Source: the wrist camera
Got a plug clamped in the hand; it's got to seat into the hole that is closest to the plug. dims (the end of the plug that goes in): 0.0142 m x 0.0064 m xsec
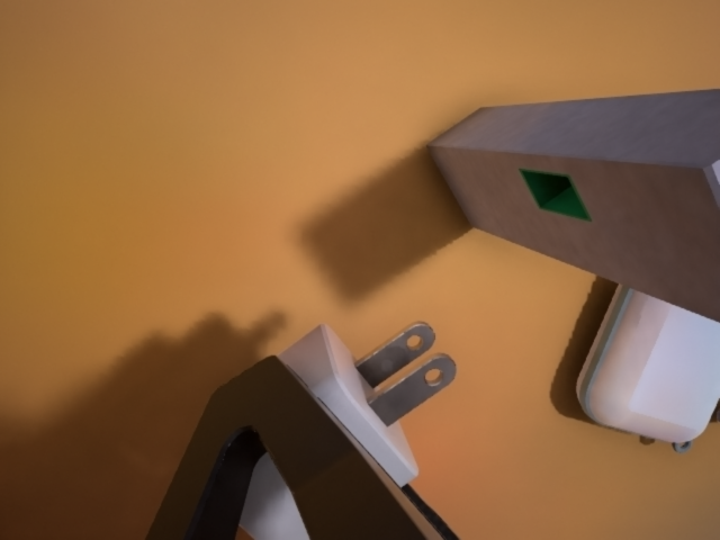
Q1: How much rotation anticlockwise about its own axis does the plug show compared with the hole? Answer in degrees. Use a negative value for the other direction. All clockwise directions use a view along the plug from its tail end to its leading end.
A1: -4.7

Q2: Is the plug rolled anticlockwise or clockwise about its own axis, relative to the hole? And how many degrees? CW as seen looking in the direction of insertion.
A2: Clockwise, 4.7°

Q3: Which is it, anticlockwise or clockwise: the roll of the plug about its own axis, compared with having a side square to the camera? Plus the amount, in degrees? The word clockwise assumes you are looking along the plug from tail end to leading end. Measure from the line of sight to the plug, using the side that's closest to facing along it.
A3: Clockwise, 33.1°

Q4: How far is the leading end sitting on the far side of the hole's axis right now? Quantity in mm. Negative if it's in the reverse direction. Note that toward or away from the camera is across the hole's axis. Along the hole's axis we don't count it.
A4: -0.8

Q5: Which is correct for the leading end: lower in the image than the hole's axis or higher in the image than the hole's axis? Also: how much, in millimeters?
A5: Lower, 10.9 mm

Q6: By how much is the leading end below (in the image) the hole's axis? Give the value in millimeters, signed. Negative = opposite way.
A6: +10.9

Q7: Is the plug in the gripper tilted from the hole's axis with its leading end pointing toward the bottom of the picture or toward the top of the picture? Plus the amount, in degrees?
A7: Up, 0.3°

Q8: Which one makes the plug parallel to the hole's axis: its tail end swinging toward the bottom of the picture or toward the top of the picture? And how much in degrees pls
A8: Up, 0.3°

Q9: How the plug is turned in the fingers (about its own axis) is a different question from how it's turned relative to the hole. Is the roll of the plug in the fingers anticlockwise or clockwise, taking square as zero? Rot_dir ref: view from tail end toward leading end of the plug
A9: Anticlockwise

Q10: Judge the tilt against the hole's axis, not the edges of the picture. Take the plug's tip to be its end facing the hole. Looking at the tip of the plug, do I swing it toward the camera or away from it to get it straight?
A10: Away

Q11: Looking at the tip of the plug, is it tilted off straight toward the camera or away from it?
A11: Toward

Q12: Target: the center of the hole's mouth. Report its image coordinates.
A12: [553, 193]

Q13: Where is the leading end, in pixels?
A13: [442, 343]

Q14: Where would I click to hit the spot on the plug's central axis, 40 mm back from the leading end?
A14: [265, 466]

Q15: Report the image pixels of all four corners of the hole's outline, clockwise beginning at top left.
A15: [521, 170], [568, 177], [588, 219], [540, 207]

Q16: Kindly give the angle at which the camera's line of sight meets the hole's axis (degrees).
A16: 67.7°

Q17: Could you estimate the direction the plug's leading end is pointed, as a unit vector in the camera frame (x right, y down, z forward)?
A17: [0.81, -0.58, -0.06]

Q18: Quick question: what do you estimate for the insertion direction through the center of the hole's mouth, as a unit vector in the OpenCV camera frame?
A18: [0.82, -0.56, 0.06]

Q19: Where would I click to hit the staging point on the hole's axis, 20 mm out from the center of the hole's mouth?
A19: [466, 253]

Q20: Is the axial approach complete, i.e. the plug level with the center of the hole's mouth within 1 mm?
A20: No

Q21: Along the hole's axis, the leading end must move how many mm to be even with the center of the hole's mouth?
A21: 33.6 mm

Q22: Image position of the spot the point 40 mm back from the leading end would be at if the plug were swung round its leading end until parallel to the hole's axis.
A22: [258, 472]

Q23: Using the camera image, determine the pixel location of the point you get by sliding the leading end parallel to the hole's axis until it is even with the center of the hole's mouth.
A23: [590, 239]

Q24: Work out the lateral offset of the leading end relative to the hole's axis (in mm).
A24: 10.9 mm
